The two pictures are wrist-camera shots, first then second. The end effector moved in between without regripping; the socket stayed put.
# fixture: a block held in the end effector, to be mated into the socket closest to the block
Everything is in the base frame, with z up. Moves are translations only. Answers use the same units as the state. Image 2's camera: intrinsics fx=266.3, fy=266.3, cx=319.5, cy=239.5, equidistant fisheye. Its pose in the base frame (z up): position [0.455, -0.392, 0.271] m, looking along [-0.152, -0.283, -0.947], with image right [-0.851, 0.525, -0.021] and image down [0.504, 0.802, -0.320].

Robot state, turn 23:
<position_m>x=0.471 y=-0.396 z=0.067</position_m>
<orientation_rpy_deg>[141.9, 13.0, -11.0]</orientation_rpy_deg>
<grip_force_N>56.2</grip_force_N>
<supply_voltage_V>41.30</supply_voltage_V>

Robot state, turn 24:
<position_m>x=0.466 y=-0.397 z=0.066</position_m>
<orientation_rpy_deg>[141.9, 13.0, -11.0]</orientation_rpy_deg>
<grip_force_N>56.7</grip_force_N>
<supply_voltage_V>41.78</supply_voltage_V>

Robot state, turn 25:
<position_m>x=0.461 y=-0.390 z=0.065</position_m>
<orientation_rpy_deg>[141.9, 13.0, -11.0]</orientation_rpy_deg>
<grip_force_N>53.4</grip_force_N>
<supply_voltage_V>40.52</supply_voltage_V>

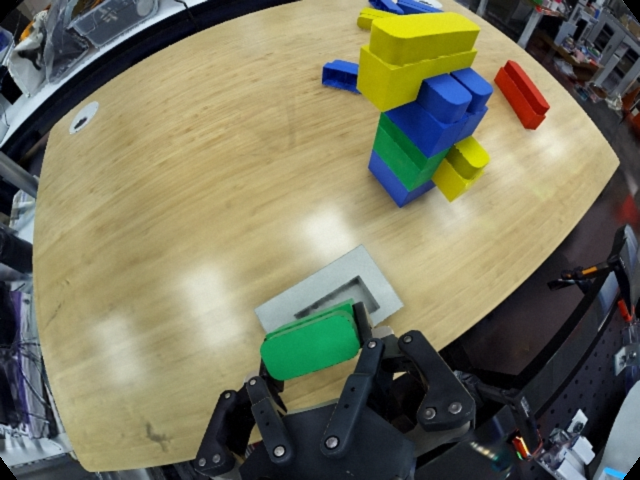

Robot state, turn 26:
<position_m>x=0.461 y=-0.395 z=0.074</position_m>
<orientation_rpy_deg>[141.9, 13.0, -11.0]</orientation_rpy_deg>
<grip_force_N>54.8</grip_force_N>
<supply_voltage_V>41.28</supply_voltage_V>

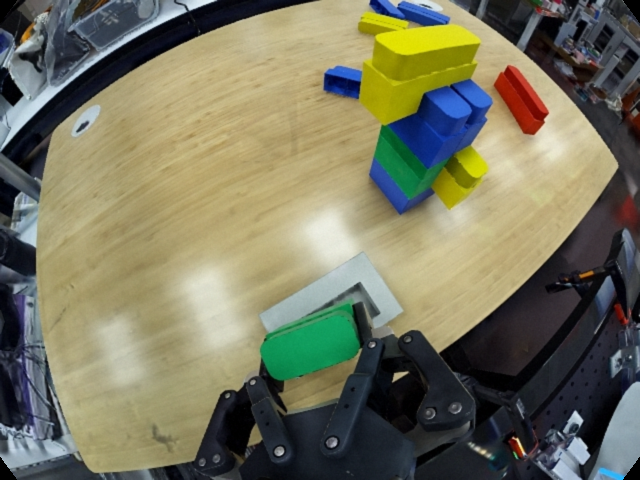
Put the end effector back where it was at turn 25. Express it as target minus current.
x=0.000 y=0.005 z=-0.009
